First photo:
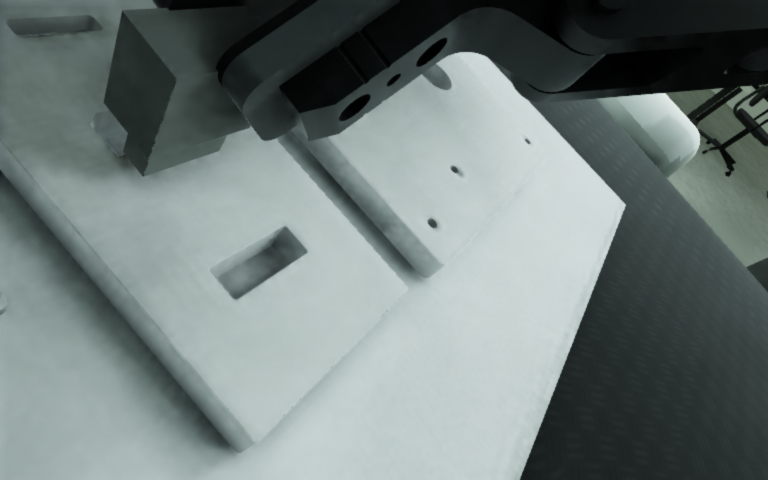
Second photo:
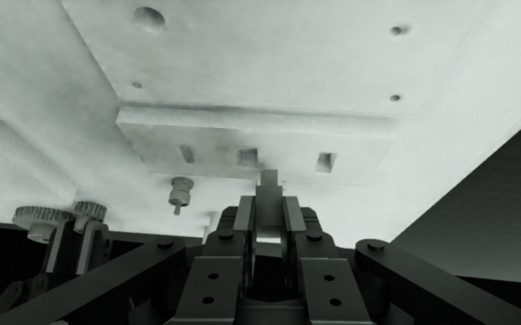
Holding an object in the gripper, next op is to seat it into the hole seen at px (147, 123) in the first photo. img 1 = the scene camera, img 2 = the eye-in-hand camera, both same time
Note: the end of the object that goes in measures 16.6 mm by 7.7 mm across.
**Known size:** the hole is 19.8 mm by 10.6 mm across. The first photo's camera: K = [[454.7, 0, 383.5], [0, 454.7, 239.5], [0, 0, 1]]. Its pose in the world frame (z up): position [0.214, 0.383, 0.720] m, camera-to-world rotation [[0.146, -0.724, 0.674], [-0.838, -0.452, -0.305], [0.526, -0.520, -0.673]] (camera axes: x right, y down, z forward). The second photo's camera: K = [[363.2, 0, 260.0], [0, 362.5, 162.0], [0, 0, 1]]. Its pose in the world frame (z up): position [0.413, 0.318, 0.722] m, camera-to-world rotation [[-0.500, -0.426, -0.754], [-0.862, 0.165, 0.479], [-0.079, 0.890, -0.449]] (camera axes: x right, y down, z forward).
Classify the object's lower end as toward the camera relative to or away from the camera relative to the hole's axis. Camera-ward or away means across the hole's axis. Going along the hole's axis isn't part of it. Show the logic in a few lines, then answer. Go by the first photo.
The first photo: leading end at (171, 146), hole at (147, 123)
The second photo: leading end at (269, 176), hole at (246, 158)
Let g be the gap along the axis, d the offset away from the first photo's camera, and s the offset to the right in the first photo
s ≈ 5.0 mm
In the first photo it looks -2.8 mm out along the axis: 0.71 g + 0.7 d - 0.02 s = -2.8
In the second photo it looks 7.6 mm out along the axis: 0.89 g - 0.29 d - 0.35 s = 7.6
Solving: g = 7.0 mm, d = -10.9 mm
Answer: Toward

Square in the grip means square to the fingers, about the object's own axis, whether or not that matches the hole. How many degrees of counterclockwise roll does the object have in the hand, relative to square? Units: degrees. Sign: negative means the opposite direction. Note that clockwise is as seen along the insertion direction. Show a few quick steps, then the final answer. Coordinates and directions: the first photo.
Across its leading end, its midline runs from (158, 131) to (184, 162)
Square in the fingers, that would run from (158, 131) to (183, 162)
So it's rolled about 0°
Answer: 0

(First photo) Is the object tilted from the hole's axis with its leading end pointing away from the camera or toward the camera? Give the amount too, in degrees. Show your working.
If it were straight, the object would be seen about 44° from end-on
It's seen about 41° from end-on
Its back end leans 44 - 41 = 3° toward the camera, so its leading end points away from the camera
Answer: 3° away

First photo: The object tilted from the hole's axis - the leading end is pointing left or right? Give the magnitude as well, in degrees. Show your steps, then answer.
Leading end at (171, 146)
20 mm back along its center line: (201, 69)
If it were straight, that would be at (197, 63)
The difference has a component of 5.0 px right
At about 7.1 px/mm, that's 5.0 / 7.1 = 0.7 mm
Its back end leans asin(0.7 / 20) = 2° that way, so its leading end points left
Answer: 2° left

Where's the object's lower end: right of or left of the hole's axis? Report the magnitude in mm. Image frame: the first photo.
5.0 mm right

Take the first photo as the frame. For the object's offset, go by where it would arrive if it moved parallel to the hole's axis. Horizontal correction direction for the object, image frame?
left
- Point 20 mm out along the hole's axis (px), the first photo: (167, 45)
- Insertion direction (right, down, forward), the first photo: [-0.53, 0.52, 0.67]
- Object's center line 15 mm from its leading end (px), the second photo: (268, 206)
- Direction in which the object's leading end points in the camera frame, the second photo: [0.02, -0.90, 0.44]
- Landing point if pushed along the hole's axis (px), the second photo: (270, 163)
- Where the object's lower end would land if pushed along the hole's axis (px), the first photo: (163, 170)

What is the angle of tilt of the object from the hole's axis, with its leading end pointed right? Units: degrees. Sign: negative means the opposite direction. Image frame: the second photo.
-4

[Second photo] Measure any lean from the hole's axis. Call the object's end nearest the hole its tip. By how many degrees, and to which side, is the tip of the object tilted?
4° to the left

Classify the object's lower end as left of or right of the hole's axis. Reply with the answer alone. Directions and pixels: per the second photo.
Right
